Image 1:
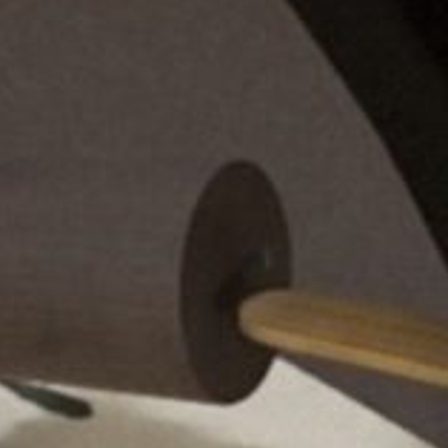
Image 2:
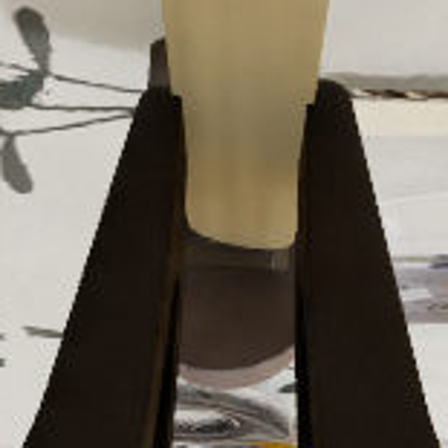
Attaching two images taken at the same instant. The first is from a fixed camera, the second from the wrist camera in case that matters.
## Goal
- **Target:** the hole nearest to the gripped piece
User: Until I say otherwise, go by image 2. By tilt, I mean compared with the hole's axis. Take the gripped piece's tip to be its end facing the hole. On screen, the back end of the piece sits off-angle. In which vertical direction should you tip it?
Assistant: Down
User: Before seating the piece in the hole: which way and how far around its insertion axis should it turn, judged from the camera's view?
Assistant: counterclockwise 8°
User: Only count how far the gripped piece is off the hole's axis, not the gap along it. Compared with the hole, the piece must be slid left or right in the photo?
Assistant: Left
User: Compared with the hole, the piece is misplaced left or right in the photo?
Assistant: Right
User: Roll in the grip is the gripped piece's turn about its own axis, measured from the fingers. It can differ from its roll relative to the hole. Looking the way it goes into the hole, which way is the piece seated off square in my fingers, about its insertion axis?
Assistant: Clockwise
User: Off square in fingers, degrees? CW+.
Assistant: +8°
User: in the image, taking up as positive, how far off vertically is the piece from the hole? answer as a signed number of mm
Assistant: +1.6 mm
